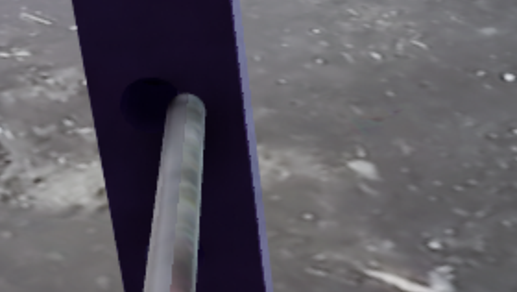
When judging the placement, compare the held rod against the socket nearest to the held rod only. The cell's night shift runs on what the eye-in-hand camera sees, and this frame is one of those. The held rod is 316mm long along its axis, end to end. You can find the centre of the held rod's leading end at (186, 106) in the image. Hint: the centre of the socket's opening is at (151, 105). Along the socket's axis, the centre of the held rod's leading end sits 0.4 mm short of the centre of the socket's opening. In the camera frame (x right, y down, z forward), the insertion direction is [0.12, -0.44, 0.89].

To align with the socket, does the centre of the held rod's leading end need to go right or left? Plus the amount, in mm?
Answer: 7 mm left
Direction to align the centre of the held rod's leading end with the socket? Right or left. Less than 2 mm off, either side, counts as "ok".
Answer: Left
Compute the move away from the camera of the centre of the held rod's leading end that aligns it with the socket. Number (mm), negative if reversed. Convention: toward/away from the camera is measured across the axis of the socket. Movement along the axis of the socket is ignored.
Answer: 1
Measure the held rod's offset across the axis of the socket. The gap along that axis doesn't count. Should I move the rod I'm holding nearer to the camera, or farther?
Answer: I should move it farther.
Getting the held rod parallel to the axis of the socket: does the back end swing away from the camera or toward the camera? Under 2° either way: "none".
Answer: Away
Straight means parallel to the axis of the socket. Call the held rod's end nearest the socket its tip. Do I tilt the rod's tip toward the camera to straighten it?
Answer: Yes.
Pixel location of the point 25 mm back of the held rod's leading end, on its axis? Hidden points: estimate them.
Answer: (182, 167)
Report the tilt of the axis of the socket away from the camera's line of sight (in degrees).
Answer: 30
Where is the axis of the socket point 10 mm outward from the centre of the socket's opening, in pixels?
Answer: (148, 131)
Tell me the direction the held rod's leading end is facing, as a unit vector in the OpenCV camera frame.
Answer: [0.10, -0.38, 0.92]
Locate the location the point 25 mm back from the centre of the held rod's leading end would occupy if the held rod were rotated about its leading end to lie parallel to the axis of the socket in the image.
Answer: (181, 175)
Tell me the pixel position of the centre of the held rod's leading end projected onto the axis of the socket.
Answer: (151, 106)
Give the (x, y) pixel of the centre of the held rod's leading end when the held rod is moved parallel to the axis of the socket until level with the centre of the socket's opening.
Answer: (186, 105)
